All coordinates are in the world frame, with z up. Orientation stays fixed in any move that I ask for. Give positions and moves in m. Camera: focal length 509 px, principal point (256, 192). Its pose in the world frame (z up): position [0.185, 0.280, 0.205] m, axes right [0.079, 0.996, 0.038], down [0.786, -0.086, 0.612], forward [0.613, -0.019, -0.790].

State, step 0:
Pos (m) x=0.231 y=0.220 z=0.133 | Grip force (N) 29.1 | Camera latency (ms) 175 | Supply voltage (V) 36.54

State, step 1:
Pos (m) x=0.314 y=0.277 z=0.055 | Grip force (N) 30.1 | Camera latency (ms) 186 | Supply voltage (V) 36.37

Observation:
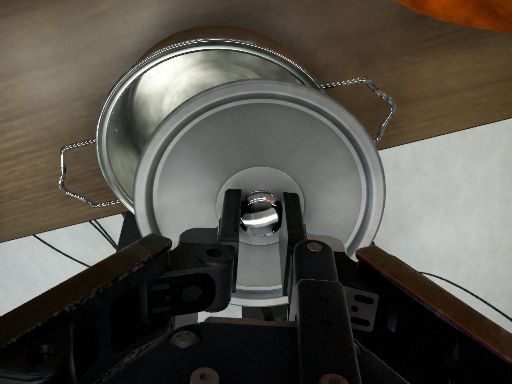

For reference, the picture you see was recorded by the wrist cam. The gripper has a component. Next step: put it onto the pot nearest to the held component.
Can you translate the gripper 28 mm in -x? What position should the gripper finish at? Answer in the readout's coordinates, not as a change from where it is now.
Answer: x=0.286 y=0.277 z=0.055
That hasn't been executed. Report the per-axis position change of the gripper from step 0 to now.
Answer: x=0.083 y=0.057 z=-0.078
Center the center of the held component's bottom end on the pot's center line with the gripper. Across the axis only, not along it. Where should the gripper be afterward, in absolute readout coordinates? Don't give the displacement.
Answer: x=0.305 y=0.261 z=0.055
